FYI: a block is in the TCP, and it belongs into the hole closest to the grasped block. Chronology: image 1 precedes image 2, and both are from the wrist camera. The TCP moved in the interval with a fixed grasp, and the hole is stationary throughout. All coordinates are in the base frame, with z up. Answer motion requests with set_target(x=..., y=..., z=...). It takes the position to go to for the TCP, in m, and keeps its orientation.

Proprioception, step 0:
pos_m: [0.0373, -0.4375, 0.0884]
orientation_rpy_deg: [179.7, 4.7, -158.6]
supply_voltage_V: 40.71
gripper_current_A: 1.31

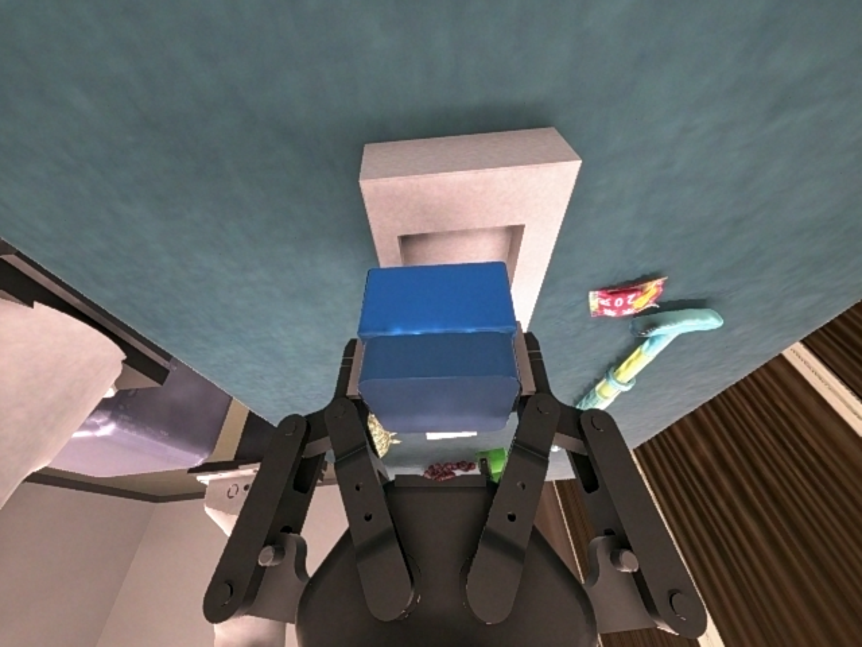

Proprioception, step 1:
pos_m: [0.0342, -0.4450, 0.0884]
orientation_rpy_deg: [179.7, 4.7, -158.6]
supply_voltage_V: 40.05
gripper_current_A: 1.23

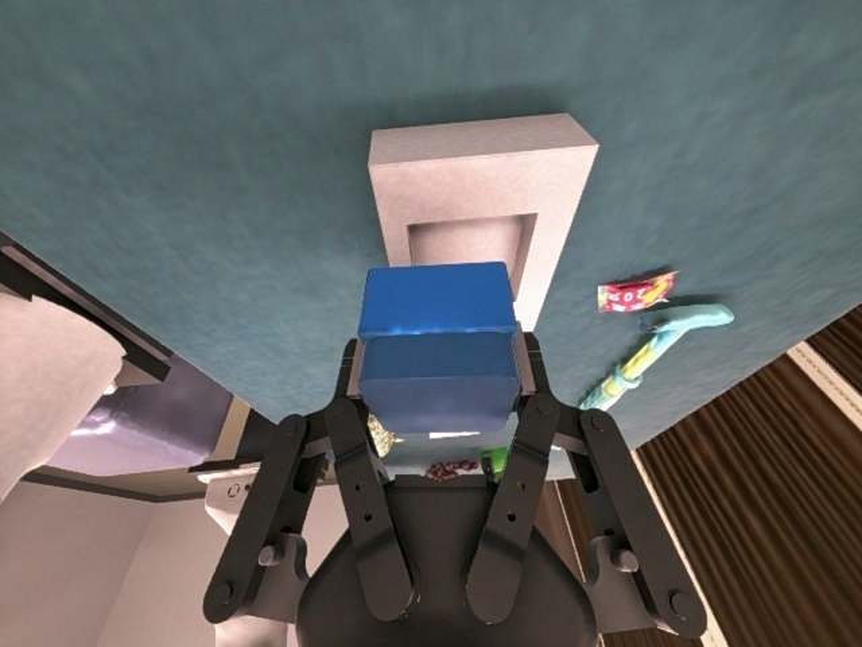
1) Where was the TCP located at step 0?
[0.0373, -0.4375, 0.0884]
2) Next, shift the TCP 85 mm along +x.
set_target(x=0.1192, y=-0.4450, z=0.0884)
